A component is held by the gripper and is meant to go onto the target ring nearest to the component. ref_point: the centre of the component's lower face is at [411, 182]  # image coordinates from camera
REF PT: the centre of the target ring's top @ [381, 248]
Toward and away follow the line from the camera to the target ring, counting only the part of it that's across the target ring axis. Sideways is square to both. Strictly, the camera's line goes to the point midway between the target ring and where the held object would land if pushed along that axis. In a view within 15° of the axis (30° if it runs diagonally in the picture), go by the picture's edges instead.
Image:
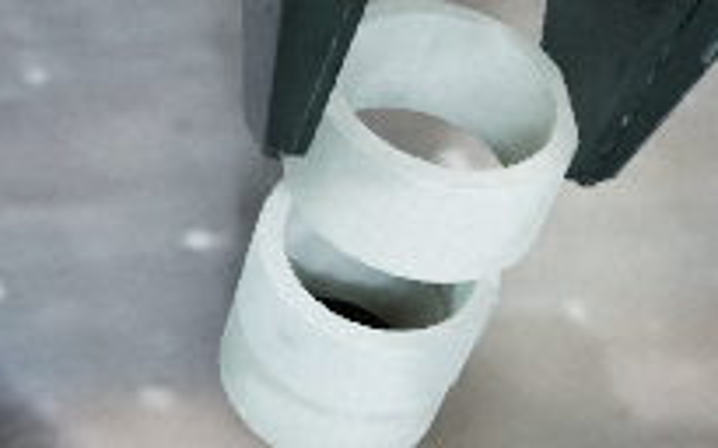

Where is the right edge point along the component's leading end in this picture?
[537, 231]
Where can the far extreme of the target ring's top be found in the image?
[415, 164]
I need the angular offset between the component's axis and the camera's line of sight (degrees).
47
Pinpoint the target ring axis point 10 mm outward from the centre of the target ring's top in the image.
[411, 172]
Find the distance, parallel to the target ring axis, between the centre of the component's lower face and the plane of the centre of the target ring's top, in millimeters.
11 mm
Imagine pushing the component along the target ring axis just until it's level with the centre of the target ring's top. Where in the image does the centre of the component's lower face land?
[379, 262]
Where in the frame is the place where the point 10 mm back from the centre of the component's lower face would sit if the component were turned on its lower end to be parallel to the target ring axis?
[446, 98]
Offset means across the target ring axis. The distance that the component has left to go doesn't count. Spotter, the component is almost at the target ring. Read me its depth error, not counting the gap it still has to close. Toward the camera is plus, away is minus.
+2 mm
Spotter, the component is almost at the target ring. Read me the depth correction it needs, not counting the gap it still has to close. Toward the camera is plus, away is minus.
-2 mm
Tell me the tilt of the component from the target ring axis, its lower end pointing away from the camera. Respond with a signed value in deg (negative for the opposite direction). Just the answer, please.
-4
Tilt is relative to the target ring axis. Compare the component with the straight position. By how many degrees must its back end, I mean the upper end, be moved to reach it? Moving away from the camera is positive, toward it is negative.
-4°
